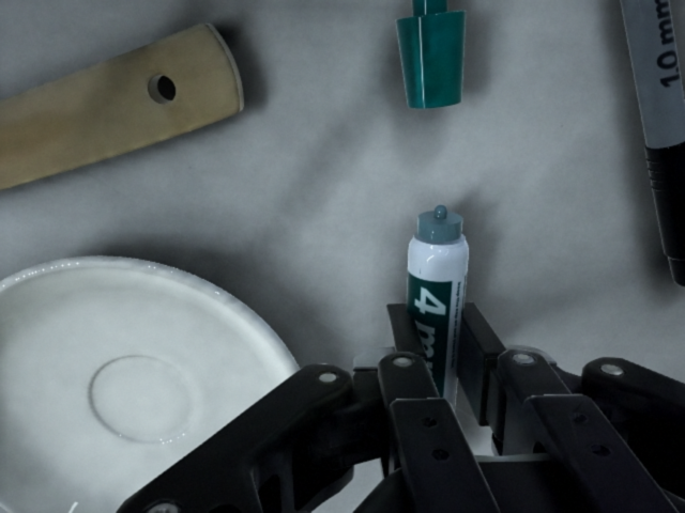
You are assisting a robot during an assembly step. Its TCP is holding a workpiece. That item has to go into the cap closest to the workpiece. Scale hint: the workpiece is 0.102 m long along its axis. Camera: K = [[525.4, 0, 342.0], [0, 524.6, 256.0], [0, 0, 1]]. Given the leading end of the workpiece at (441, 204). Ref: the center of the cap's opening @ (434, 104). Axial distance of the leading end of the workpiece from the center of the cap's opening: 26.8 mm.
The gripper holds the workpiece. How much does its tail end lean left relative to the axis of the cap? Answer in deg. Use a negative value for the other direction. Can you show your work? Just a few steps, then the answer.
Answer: Leading end at (441, 204)
50 mm back along its center line: (431, 355)
If it were straight, that would be at (448, 354)
The difference has a component of 16.6 px left
At about 3.19 px/mm, that's 16.6 / 3.19 = 5.2 mm
Its tail end leans asin(5.2 / 50) = 6° that way, so its leading end points right
Answer: 6

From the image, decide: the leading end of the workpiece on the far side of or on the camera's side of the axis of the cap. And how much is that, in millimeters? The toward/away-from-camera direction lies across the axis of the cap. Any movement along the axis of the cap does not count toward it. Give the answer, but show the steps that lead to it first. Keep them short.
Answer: Leading end at (441, 204), cap at (434, 104)
Gap along the axis ≈ 26.8 mm
Pushed straight in, it lands at (436, 107)
Its miss has a component of 3.6 px towards the camera
Scale that way ≈ 0.5 px/mm
Offset = 3.6 / 0.5 = 7.2 mm
Answer: 7.2 mm to the camera's side

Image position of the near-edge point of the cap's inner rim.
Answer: (434, 107)

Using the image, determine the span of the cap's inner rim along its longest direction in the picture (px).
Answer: 49

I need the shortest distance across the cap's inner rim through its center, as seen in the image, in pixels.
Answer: 6

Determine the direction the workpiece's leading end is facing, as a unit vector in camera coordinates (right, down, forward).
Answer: [-0.01, -0.92, -0.39]

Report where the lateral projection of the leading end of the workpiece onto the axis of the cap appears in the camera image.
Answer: (439, 197)

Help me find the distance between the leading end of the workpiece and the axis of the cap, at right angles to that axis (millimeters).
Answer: 7.1
